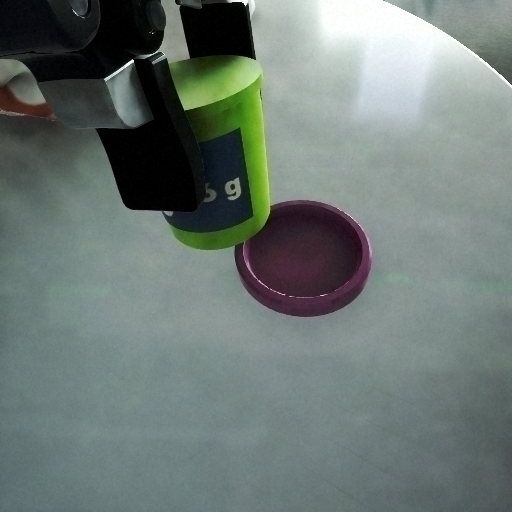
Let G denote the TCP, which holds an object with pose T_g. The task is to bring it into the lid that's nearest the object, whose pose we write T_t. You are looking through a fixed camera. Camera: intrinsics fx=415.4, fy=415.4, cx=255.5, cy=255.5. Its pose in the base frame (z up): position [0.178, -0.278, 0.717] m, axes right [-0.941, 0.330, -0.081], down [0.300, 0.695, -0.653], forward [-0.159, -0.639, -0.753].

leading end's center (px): x=220, y=217
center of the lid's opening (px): x=302, y=246
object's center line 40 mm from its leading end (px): x=191, y=105
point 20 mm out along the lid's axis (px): x=302, y=204
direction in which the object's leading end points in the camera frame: [0.16, 0.76, 0.64]

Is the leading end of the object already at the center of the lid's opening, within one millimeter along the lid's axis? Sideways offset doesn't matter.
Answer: no
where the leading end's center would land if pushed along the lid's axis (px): x=224, y=235

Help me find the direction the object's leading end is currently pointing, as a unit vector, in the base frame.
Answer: [-0.02, 0.17, -0.98]

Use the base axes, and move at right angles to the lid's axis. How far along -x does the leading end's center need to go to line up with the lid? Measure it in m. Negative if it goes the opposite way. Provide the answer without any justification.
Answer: 0.024

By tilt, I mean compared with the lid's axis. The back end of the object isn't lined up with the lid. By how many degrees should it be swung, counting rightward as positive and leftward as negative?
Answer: +4°

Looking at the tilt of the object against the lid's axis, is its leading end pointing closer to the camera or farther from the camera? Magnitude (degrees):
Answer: closer, 9°

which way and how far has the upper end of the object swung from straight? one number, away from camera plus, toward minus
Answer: +9°

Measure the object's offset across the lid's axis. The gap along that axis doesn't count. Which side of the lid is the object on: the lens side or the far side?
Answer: the far side

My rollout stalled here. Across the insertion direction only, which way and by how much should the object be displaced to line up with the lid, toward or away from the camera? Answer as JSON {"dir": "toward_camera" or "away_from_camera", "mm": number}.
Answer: {"dir": "toward_camera", "mm": 9}
